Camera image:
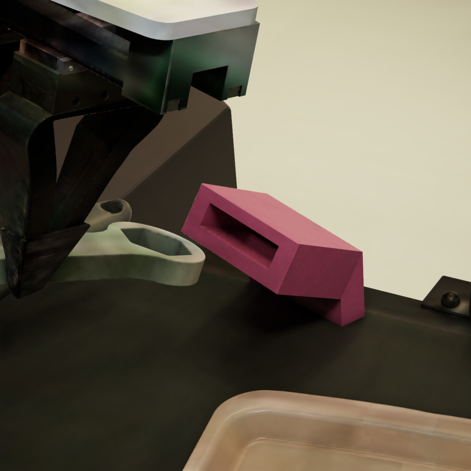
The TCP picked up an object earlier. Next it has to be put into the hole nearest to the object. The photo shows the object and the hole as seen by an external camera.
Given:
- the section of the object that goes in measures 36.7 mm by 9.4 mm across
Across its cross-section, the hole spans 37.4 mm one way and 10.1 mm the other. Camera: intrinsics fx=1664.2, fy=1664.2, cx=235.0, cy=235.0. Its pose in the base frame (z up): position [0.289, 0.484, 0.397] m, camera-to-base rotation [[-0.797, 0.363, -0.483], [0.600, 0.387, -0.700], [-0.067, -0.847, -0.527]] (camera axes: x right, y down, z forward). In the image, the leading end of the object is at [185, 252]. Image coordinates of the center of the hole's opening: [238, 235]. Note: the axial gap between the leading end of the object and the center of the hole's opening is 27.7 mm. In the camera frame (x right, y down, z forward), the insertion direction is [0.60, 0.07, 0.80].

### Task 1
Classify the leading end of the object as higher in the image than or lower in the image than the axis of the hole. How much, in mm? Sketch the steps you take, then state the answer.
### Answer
Leading end at [185, 252], hole at [238, 235]
Gap along the axis ≈ 27.7 mm
Pushed straight in, it lands at [230, 257]
Its miss has a component of 21.8 px toward the bottom of the picture
Scale that way ≈ 2.64 px/mm
Offset = 21.8 / 2.64 = 8.3 mm
So: lower, 8.3 mm
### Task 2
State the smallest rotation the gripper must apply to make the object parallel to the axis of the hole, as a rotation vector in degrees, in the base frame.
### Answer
[2, -5, -1]
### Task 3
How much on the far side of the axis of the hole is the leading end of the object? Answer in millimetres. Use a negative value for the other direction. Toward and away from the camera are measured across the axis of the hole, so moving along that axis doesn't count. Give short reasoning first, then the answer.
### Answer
Leading end at [185, 252], hole at [238, 235]
Gap along the axis ≈ 27.7 mm
Pushed straight in, it lands at [230, 257]
Its miss has a component of 5.3 px to the far side
Scale that way ≈ 2.1 px/mm
Offset = 5.3 / 2.1 = 2.5 mm
So: +2.5
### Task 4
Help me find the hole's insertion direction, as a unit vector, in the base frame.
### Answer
[-0.84, -0.17, -0.52]
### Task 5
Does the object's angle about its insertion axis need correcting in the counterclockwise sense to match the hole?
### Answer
No.
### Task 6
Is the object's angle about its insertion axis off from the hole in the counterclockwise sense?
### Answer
Yes.
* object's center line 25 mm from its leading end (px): [140, 253]
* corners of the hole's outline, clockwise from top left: [209, 202], [278, 246], [267, 270], [199, 226]
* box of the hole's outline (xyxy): [199, 202, 278, 270]
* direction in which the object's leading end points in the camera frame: [0.61, -0.01, 0.80]
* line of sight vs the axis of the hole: 37 deg
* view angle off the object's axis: 39 deg
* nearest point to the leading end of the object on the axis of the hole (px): [193, 230]
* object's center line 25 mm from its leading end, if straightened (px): [141, 247]
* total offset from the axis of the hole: 8.7 mm
